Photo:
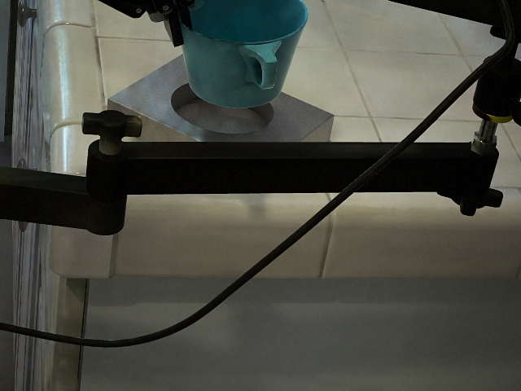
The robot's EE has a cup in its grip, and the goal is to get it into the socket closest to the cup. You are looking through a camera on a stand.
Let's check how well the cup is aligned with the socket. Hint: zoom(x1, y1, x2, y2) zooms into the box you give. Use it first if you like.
zoom(150, 0, 390, 240)
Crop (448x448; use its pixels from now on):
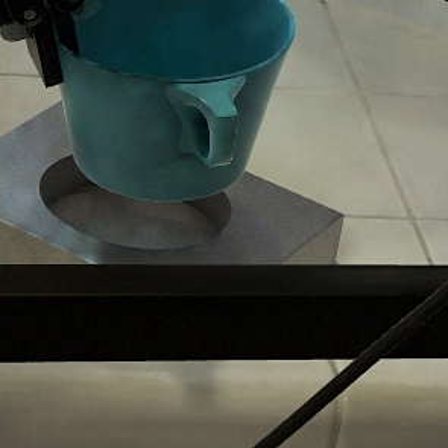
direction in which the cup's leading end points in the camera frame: [-0.06, 0.81, 0.58]
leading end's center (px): (159, 160)

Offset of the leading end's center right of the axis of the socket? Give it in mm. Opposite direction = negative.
7.3

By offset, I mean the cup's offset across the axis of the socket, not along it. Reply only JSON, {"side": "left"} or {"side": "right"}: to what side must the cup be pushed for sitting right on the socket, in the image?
{"side": "left"}
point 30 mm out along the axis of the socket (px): (145, 133)
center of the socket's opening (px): (135, 197)

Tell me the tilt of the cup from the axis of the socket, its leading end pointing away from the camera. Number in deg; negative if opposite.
1
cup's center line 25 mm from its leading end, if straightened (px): (168, 105)
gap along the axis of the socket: 24.1 mm

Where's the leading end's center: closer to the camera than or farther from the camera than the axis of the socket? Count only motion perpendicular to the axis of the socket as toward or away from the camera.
closer

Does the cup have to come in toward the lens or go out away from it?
out
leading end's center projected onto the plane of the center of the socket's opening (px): (151, 211)
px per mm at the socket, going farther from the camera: 1.3
